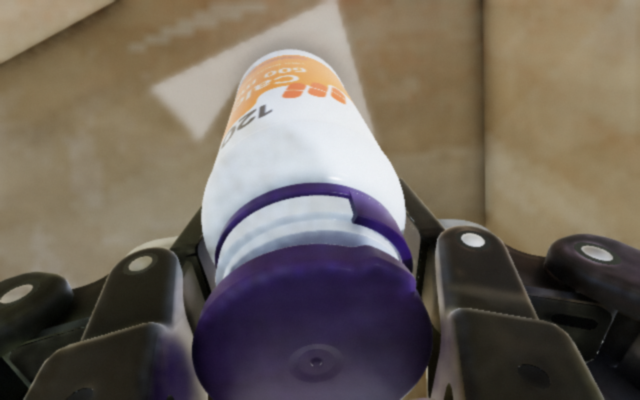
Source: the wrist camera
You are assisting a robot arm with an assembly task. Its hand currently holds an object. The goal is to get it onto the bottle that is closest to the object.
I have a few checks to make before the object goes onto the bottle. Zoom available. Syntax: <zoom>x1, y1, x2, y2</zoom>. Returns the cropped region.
<zoom>90, 40, 450, 400</zoom>
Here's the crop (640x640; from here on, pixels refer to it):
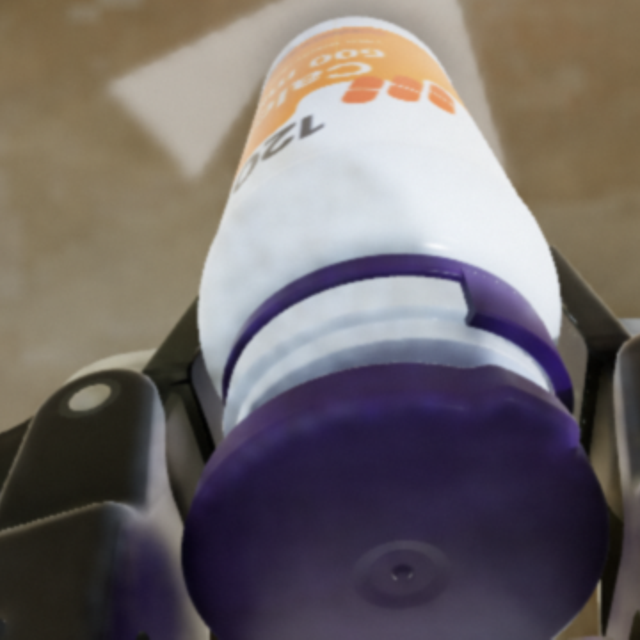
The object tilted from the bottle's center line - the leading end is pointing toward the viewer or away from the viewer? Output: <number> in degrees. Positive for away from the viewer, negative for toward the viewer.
14.0
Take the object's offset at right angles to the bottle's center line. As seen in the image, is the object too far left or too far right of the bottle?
Too far left
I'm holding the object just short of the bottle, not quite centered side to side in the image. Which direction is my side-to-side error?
Leftward.
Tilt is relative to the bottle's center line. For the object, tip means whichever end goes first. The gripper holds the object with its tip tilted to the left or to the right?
The tip is tilted to the right.
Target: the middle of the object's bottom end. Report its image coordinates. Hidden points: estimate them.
(402, 524)
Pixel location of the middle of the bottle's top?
(400, 455)
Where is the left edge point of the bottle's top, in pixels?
(236, 479)
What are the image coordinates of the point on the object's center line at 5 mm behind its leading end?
(405, 572)
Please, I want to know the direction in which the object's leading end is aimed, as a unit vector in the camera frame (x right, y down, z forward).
[-0.07, -0.41, 0.91]
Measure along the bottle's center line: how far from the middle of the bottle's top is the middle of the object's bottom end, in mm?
7.6 mm
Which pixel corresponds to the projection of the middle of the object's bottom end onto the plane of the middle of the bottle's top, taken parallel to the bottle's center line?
(394, 456)
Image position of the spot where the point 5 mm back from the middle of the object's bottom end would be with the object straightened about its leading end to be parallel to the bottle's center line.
(409, 579)
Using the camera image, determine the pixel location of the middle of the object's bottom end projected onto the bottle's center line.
(409, 523)
